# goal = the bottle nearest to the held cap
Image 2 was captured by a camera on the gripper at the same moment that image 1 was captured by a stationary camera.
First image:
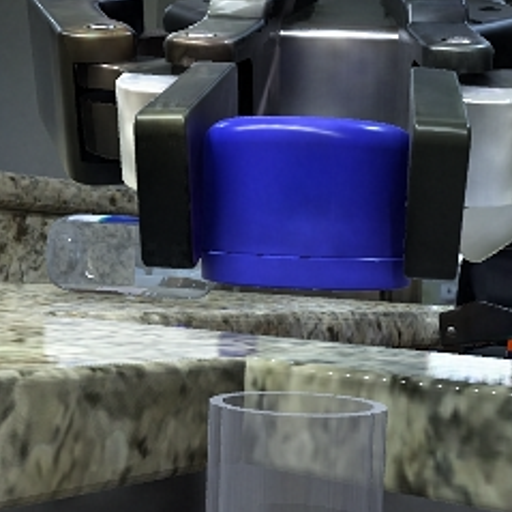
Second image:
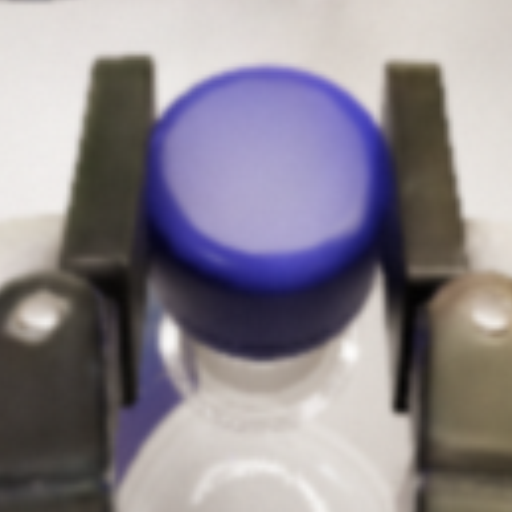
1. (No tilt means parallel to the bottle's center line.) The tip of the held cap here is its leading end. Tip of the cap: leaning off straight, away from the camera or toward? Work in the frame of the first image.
Away
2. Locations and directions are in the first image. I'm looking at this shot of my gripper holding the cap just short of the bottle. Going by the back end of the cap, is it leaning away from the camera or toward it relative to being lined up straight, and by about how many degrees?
Toward the camera, 3.3°
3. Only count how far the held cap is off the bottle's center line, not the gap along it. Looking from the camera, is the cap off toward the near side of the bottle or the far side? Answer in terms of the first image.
Far side
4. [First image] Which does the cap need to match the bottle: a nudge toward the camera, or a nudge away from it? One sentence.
It needs a nudge toward the camera.
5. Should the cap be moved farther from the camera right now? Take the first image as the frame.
No
